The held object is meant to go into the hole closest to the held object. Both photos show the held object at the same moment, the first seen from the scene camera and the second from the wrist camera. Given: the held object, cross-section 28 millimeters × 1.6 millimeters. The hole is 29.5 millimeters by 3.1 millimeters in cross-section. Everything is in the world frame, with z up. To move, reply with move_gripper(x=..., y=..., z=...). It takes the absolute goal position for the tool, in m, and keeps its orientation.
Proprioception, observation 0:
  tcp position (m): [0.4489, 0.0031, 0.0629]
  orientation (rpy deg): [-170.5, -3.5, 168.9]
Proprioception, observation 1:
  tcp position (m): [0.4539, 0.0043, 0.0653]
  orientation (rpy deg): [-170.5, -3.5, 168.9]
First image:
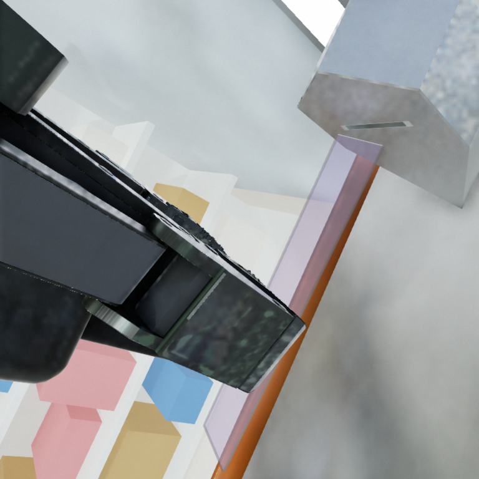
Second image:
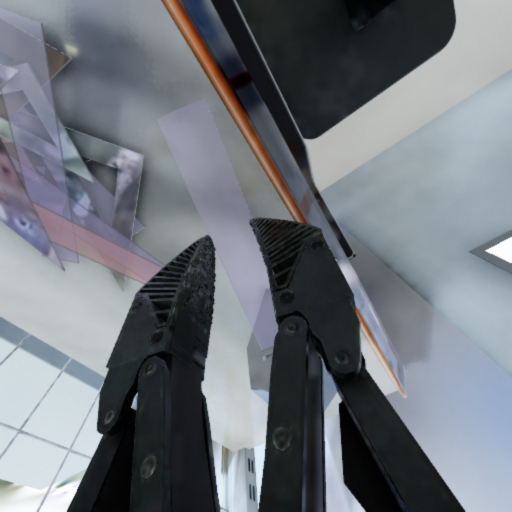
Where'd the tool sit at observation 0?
[0.4489, 0.0031, 0.0629]

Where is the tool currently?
[0.4539, 0.0043, 0.0653]

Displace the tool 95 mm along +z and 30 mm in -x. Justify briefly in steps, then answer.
Now at [0.4539, 0.0043, 0.0653]
Move by [-0.0300, 0.0000, 0.0950]
x: 0.4539 - 0.0300 = 0.4239
y: 0.0043 + 0.0000 = 0.0043
z: 0.0653 + 0.0950 = 0.1603
Answer: move_gripper(x=0.4239, y=0.0043, z=0.1603)
